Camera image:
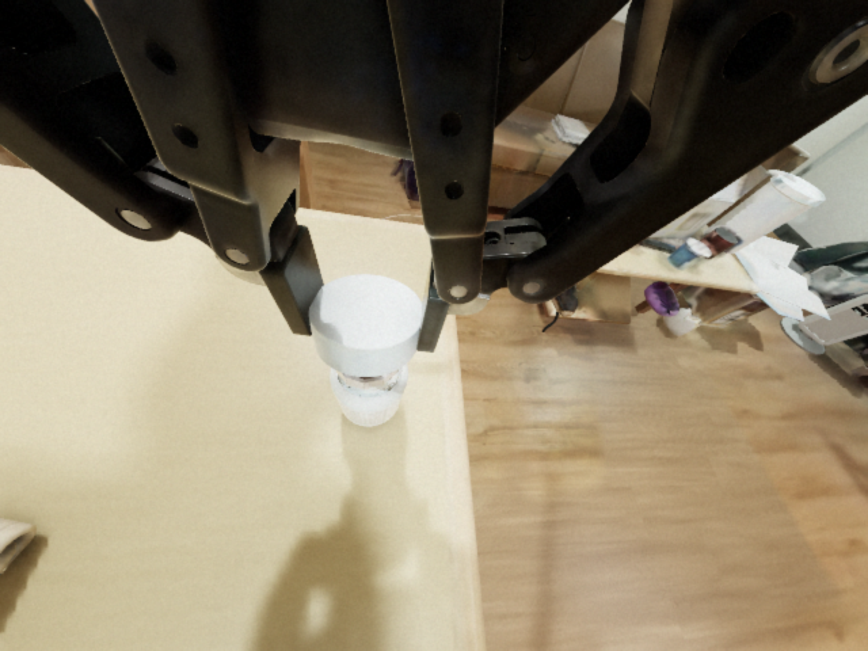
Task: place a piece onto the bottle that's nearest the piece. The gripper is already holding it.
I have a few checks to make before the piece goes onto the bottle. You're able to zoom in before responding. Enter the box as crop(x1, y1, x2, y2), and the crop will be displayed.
crop(280, 260, 470, 450)
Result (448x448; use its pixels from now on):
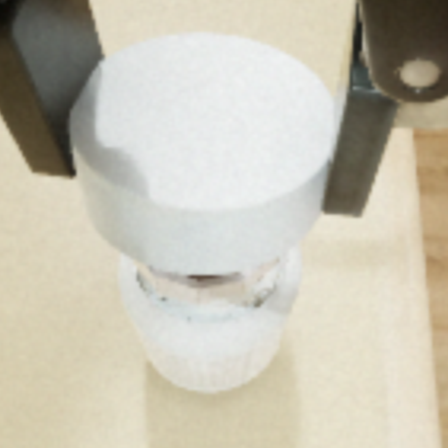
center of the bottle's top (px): x=208, y=209
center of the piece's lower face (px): x=209, y=175
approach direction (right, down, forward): [-0.20, 0.50, 0.84]
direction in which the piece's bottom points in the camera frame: [-0.19, 0.70, 0.69]
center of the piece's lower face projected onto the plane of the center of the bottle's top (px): x=211, y=236
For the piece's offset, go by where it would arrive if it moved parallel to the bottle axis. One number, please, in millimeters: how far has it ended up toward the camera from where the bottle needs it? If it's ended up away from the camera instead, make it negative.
+6.9 mm
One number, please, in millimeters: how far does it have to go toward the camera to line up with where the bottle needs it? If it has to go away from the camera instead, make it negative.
-6.9 mm
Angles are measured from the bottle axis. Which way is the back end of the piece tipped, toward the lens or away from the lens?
Away from the lens
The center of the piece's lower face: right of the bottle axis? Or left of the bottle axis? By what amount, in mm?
right, 0.6 mm
